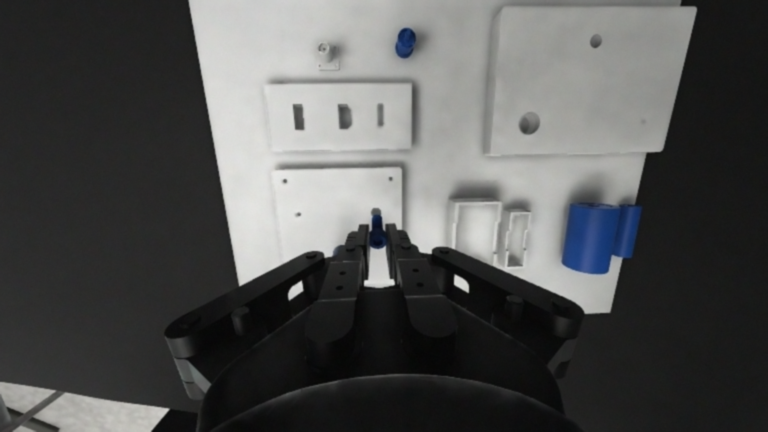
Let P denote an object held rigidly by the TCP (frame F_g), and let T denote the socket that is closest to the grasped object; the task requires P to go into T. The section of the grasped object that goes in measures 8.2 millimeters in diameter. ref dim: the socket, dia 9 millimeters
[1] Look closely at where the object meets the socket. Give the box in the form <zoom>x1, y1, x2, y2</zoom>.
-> <zoom>330, 170, 430, 270</zoom>
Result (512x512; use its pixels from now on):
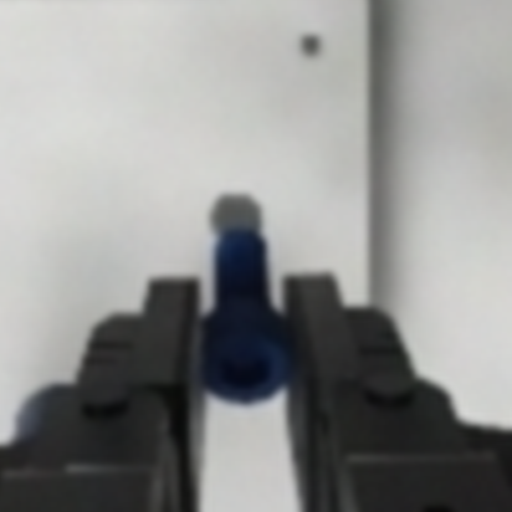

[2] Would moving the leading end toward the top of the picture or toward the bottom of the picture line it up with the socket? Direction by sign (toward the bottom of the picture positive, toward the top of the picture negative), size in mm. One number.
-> 0.1

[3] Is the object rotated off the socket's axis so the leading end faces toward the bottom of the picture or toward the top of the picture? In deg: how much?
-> Up, 23 deg

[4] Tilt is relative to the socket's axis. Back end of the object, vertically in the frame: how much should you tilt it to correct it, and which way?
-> 23°, up

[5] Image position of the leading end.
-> (240, 247)

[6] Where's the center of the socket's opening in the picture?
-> (236, 219)

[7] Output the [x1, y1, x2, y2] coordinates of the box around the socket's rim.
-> [210, 193, 262, 244]

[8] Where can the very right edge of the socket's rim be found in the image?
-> (262, 218)

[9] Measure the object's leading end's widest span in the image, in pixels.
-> 53 px

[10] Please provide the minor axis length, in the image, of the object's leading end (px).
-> 43 px

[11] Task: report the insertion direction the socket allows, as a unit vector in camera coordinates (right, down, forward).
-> [-0.04, -0.22, 0.98]

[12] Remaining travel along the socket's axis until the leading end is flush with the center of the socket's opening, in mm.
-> Hard to tell when looking along the axis: probably 8 to 29 mm. A side view would help.

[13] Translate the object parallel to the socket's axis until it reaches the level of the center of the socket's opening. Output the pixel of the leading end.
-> (239, 218)

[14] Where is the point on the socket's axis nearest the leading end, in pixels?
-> (237, 248)

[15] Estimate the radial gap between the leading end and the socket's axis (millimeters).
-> 0.5 mm
